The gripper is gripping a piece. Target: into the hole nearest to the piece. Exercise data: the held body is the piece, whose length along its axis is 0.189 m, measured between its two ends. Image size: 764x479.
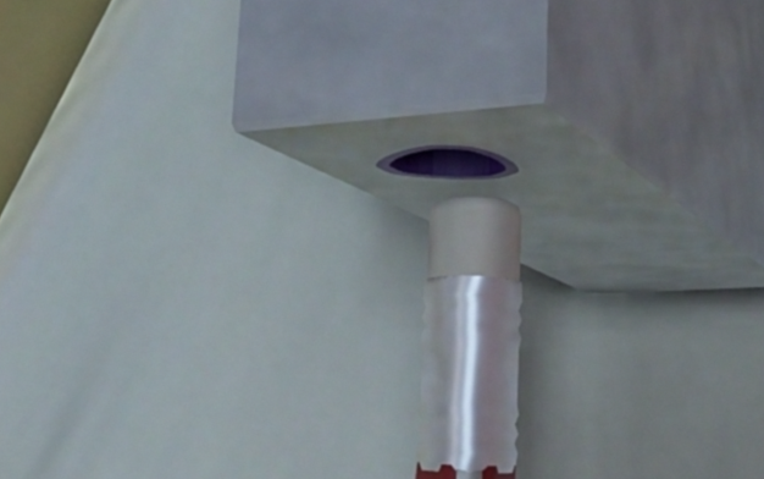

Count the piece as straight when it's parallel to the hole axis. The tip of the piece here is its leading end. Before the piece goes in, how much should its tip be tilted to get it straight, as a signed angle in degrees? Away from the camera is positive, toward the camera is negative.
+4°
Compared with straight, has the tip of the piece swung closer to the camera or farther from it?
closer
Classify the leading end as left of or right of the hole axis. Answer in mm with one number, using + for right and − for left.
2
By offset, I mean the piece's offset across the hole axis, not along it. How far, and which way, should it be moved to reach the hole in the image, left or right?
2 mm left
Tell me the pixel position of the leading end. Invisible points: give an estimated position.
(476, 200)
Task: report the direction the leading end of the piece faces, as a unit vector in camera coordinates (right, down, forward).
[0.03, -0.98, 0.19]
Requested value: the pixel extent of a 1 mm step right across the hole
13.6
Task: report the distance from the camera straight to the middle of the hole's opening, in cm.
10.8 cm
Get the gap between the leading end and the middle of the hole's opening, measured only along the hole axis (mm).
3 mm
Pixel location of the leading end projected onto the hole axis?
(447, 199)
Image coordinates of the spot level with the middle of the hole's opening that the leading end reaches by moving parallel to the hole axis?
(477, 164)
